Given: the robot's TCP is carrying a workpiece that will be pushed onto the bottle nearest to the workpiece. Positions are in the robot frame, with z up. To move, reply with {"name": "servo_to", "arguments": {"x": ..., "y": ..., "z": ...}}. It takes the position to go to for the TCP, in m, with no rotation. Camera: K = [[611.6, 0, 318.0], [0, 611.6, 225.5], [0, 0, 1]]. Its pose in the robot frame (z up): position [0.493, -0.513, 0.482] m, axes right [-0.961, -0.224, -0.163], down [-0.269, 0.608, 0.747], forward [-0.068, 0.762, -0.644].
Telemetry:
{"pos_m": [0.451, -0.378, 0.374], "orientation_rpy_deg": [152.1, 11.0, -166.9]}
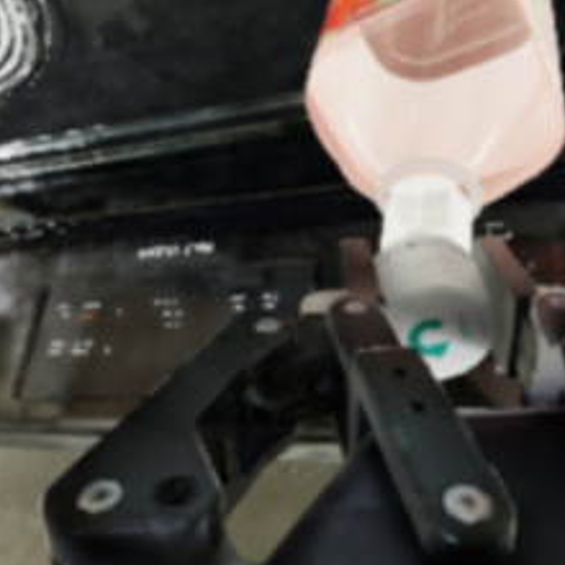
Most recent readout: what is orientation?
[152.1, 11.0, -166.9]
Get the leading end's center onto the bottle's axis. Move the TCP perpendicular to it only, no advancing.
{"name": "servo_to", "arguments": {"x": 0.451, "y": -0.378, "z": 0.374}}
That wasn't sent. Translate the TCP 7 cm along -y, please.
{"name": "servo_to", "arguments": {"x": 0.451, "y": -0.448, "z": 0.374}}
